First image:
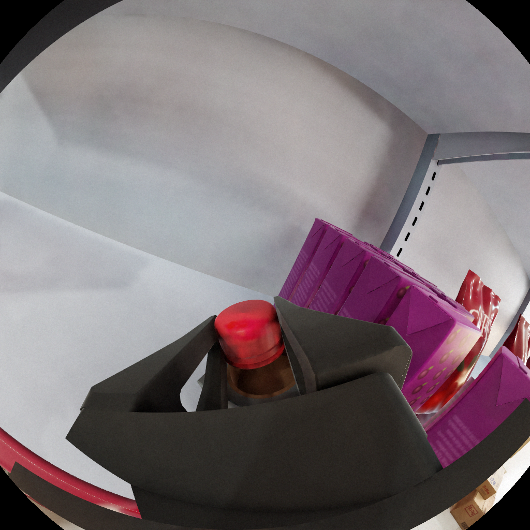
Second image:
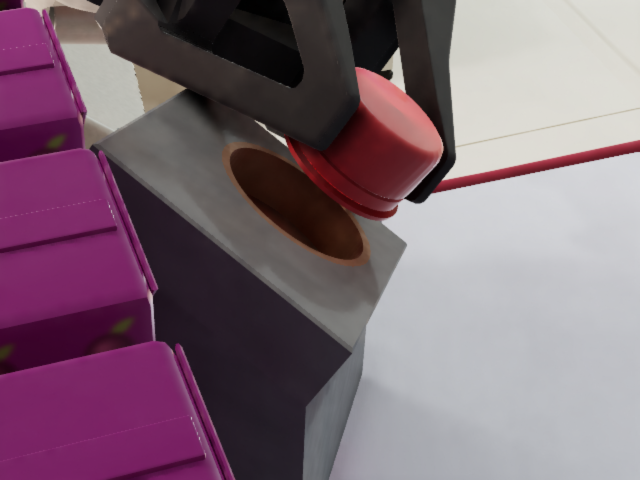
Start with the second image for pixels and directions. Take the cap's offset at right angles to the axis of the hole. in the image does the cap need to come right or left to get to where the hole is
left
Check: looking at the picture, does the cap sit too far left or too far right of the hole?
Too far right
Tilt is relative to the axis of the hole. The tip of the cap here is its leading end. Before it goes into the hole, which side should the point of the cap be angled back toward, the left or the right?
It should be angled back toward the right.
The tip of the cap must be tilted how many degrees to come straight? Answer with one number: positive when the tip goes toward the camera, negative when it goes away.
+4.1°
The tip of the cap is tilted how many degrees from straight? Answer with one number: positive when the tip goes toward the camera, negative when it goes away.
-4.1°
